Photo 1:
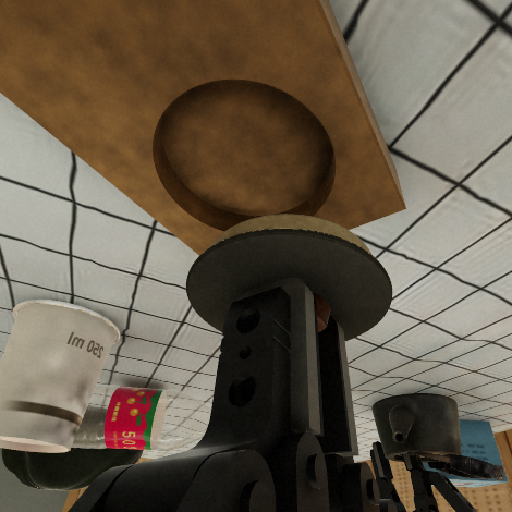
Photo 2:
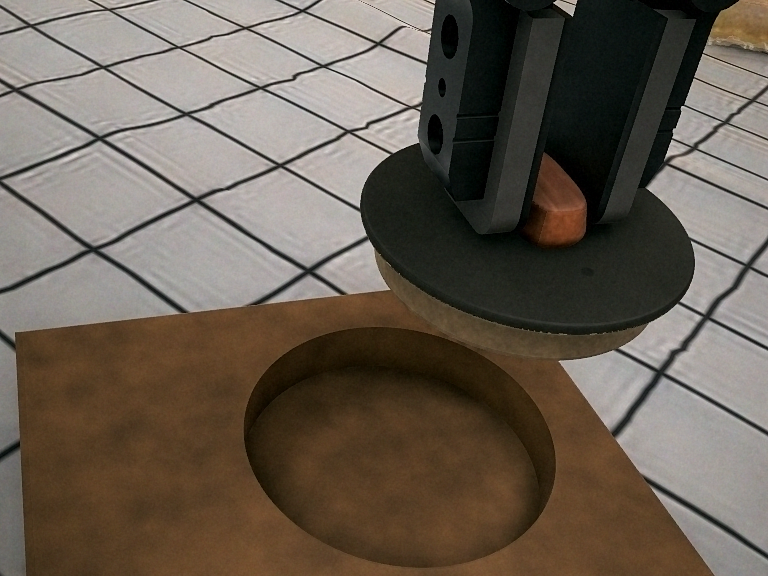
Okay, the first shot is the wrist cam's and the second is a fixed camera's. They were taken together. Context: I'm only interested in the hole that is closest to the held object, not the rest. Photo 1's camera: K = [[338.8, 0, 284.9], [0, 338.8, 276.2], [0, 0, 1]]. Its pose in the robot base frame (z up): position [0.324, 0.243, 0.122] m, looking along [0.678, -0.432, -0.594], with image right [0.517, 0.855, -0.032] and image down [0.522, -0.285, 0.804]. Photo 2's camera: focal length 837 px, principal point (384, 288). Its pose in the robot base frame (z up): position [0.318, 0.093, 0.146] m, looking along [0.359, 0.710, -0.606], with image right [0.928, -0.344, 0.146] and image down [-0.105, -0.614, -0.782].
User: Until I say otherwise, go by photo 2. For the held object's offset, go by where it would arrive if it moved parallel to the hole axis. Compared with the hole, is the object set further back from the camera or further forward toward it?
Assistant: Further back
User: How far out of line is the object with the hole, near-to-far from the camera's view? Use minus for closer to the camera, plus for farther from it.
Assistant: +16.9 mm
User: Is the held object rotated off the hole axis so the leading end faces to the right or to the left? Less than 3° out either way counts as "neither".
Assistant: neither
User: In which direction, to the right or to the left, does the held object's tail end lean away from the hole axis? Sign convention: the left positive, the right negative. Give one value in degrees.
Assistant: 1
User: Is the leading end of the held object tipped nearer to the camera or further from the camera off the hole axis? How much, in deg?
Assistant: 1° further
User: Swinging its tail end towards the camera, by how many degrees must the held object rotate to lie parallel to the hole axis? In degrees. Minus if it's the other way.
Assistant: -1
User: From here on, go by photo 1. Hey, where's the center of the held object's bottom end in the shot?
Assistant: (289, 275)
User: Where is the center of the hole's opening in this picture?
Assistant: (245, 174)
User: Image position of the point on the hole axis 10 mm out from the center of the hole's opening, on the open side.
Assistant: (242, 193)
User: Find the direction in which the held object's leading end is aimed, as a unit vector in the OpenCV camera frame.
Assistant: [0.05, -0.79, 0.61]
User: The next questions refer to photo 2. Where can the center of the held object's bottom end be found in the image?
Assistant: (513, 265)
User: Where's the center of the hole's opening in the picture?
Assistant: (401, 430)
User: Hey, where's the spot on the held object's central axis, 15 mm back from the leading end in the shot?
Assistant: (532, 198)
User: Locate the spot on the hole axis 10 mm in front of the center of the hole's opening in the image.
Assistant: (410, 394)
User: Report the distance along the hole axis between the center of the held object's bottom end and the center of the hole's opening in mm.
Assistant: 32.9 mm
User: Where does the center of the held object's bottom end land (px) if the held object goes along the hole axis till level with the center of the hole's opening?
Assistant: (476, 390)
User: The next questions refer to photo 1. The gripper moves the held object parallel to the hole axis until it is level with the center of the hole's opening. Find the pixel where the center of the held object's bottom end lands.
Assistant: (291, 204)
